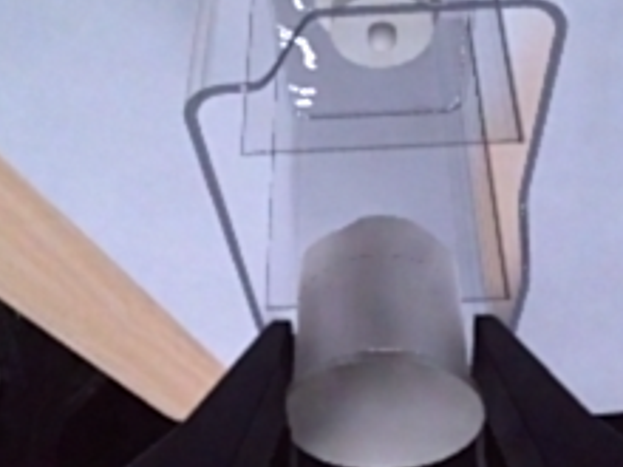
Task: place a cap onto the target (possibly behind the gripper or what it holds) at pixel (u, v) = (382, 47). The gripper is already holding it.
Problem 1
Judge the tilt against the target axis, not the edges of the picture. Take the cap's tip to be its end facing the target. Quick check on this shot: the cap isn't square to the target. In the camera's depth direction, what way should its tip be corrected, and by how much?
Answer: Toward the camera, 13°
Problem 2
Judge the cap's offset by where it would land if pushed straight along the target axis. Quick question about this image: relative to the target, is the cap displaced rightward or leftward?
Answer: It's displaced leftward.
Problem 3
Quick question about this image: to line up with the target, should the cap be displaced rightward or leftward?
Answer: It should be displaced rightward.
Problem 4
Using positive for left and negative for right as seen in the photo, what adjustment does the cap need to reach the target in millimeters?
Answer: -2.5 mm
